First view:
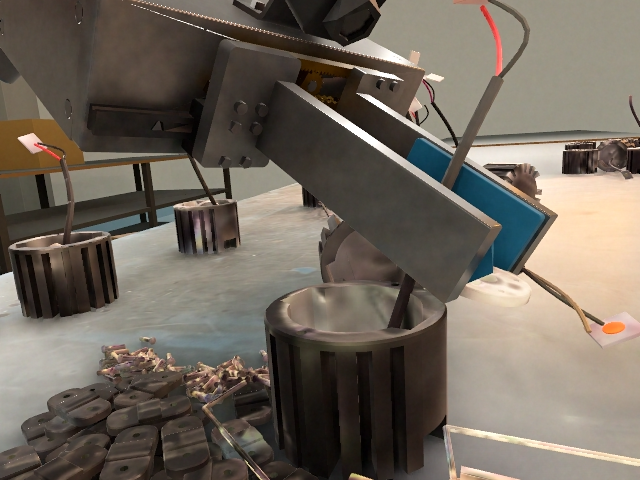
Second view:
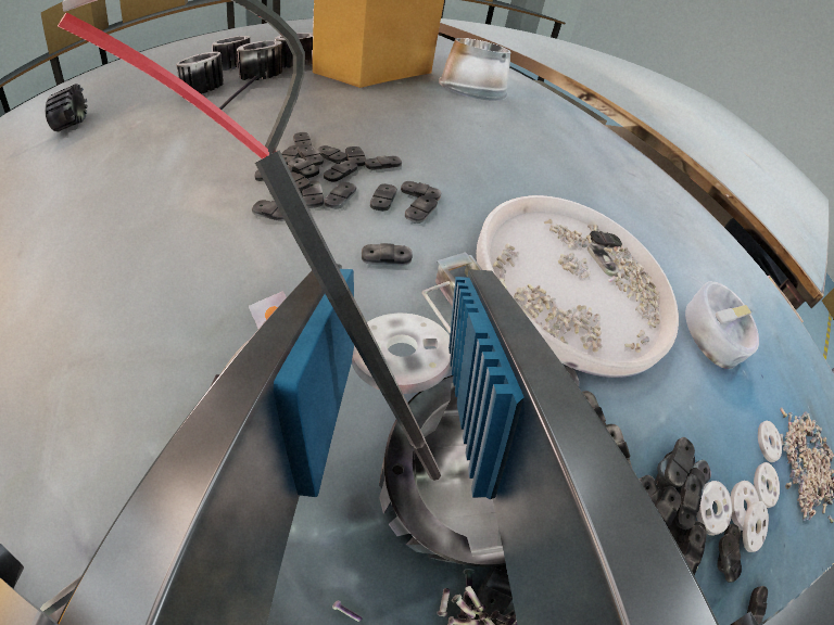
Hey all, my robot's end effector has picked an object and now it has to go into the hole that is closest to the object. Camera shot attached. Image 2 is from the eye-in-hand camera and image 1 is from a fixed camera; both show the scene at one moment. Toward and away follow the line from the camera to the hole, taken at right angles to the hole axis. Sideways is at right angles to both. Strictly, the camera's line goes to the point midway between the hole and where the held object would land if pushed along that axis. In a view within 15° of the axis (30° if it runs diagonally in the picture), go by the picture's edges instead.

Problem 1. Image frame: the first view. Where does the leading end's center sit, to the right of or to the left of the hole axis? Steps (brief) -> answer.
Leading end at [480, 285], hole at [354, 305]
Gap along the axis ≈ 4.6 mm
Pushed straight in, it lands at [480, 301]
Its miss has a component of 126.1 px right
Scale that way ≈ 3.66 px/mm
Offset = 126.1 / 3.66 = 34.5 mm
Final answer: right
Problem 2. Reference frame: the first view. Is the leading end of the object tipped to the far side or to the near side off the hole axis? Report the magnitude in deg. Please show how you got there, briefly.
Leading end at [480, 285]
10 mm back along its center line: [490, 251]
If it were straight, that would be at [480, 249]
The difference has a component of 0.7 px to the near side
At about 1.02 px/mm, that's 0.7 / 1.02 = 0.7 mm
Its back end leans asin(0.7 / 10) = 4° that way, so its leading end points to the far side
Final answer: far side, 4°
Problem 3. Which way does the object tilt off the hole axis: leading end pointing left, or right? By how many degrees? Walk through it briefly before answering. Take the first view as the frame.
Leading end at [480, 285]
10 mm back along its center line: [490, 251]
If it were straight, that would be at [480, 249]
The difference has a component of 9.4 px right
At about 3.9 px/mm, that's 9.4 / 3.9 = 2.4 mm
Its back end leans asin(2.4 / 10) = 14° that way, so its leading end points left
Final answer: left, 14°
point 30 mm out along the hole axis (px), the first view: [348, 199]
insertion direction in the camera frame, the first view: [0.06, 0.98, 0.21]
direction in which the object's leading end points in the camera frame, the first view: [-0.17, 0.94, 0.31]
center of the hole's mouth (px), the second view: [490, 463]
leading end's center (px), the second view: [401, 353]
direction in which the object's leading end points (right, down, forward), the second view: [-0.05, 0.77, 0.63]
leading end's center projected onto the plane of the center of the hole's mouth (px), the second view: [400, 362]
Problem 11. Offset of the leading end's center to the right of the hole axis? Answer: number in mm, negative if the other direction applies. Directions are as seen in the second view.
-32.2
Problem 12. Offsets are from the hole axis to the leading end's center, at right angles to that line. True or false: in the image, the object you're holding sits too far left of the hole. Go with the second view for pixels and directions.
True
